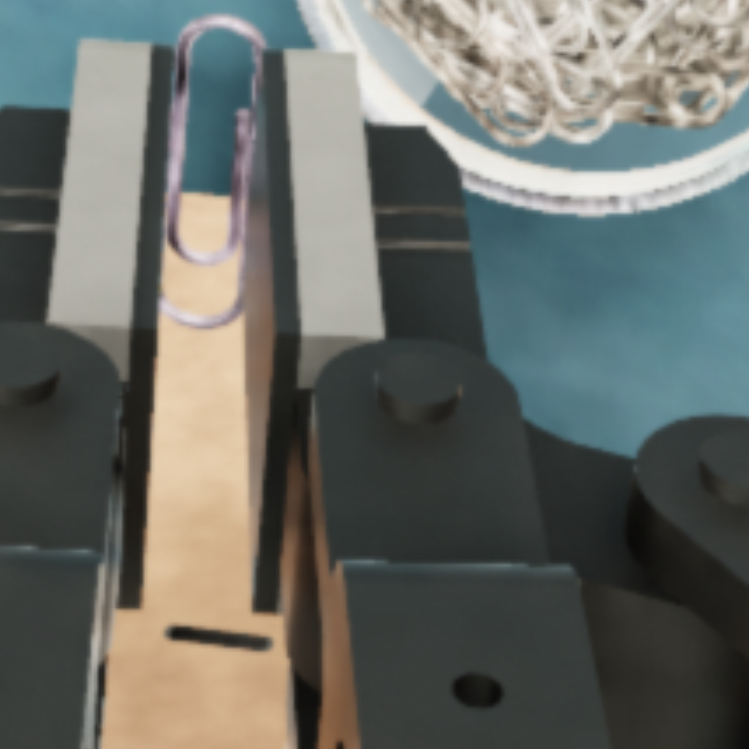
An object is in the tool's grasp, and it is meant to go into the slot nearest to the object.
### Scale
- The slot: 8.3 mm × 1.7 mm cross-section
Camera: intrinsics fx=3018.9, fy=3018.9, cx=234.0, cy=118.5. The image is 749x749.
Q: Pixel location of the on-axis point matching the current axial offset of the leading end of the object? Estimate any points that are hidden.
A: (197, 301)
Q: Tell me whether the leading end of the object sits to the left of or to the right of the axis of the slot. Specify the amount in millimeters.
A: 0.2 mm left
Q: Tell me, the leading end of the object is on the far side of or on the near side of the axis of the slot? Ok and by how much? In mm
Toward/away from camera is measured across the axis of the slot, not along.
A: 3.2 mm to the near side
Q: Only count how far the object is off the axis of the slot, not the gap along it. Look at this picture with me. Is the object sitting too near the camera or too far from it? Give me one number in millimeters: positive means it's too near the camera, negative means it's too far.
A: +3.2 mm
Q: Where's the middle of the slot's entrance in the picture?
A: (218, 638)
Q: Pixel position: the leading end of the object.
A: (196, 327)
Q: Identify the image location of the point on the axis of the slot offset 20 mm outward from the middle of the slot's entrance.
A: (206, 448)
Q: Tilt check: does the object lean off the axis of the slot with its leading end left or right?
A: left
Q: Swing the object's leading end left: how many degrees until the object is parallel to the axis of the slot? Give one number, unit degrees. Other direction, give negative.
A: -6
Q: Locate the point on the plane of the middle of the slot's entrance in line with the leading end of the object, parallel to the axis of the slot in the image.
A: (217, 664)
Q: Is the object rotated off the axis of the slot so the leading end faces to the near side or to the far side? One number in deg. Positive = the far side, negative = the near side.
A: 5
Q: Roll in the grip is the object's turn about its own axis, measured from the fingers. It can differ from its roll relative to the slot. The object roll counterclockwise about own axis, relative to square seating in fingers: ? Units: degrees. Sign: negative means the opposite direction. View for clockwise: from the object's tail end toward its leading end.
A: -8
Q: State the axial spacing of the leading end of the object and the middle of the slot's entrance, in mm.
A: 34.4
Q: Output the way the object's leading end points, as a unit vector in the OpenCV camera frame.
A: [-0.06, 0.79, 0.61]
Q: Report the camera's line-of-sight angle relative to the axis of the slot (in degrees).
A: 47
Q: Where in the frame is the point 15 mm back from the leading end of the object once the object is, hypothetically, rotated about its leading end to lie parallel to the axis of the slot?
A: (186, 161)
